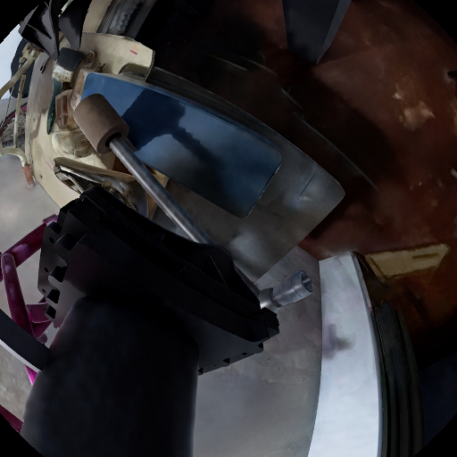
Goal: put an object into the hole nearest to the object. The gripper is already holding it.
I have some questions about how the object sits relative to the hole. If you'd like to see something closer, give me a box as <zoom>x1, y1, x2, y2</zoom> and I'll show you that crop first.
<zoom>60, 110, 160, 210</zoom>
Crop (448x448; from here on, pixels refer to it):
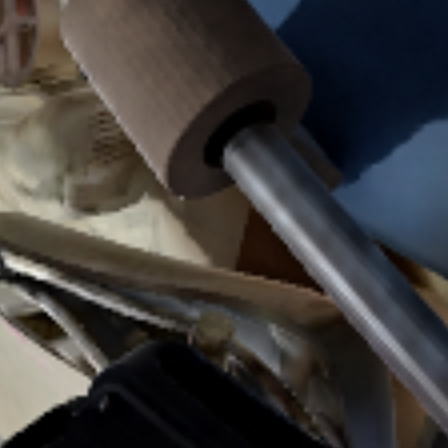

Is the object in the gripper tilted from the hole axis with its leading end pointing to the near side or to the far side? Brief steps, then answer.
If it were straight, the object would be seen about 62° from end-on
It's seen about 53° from end-on
Its rear end leans 62 - 53 = 9° to the near side, so its leading end points to the far side
Answer: far side

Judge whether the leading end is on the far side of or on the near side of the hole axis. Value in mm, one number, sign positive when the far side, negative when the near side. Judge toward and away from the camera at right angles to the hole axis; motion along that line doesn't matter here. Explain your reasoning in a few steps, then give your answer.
Leading end at (247, 144), hole at (240, 134)
Gap along the axis ≈ 1.7 mm
Pushed straight in, it lands at (243, 139)
Its miss has a component of 5.8 px to the far side
Scale that way ≈ 2.09 px/mm
Offset = 5.8 / 2.09 = 2.8 mm
Answer: 2.8
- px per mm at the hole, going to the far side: 2.1
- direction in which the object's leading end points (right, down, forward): [-0.68, -0.73, -0.05]
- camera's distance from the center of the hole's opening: 20.8 cm
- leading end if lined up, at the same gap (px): (244, 139)
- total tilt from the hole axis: 9°
